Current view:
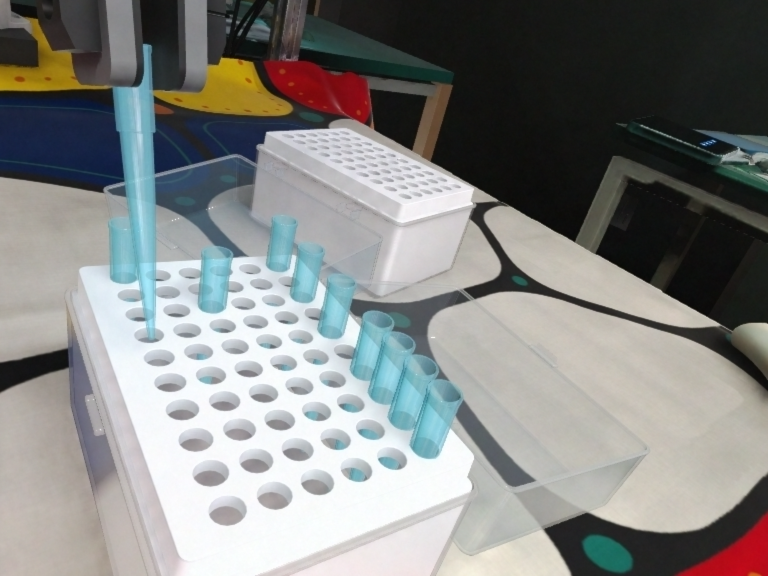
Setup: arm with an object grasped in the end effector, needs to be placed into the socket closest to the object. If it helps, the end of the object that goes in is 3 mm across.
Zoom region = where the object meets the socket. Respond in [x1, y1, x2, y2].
[70, 220, 240, 390]
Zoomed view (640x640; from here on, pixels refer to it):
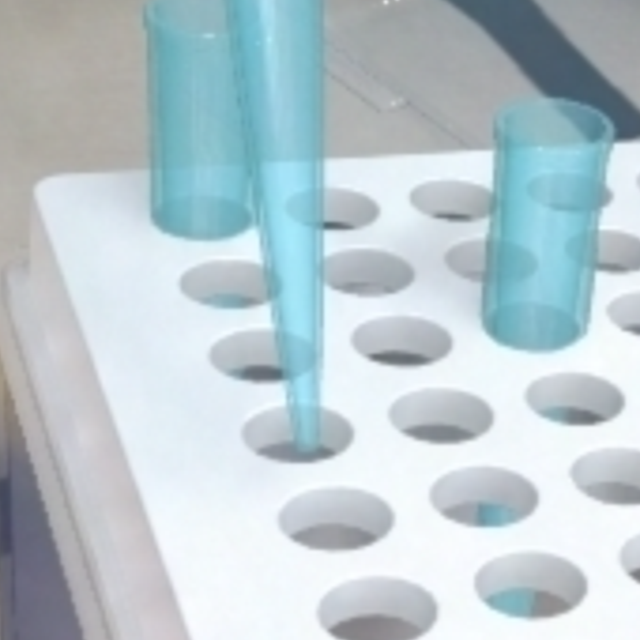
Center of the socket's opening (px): (336, 515)
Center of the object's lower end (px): (307, 446)
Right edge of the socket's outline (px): (392, 517)
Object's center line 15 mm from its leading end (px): (291, 238)
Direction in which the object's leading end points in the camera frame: [-0.05, 0.96, 0.29]
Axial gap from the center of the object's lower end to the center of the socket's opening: 6.8 mm
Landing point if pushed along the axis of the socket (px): (302, 524)
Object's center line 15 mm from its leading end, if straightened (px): (320, 262)
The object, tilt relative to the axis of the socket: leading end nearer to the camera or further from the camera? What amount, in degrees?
15 deg nearer
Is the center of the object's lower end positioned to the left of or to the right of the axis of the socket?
Left
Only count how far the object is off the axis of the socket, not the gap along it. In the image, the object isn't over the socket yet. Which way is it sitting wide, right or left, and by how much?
Left, 2.2 mm
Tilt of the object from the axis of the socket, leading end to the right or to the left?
Right
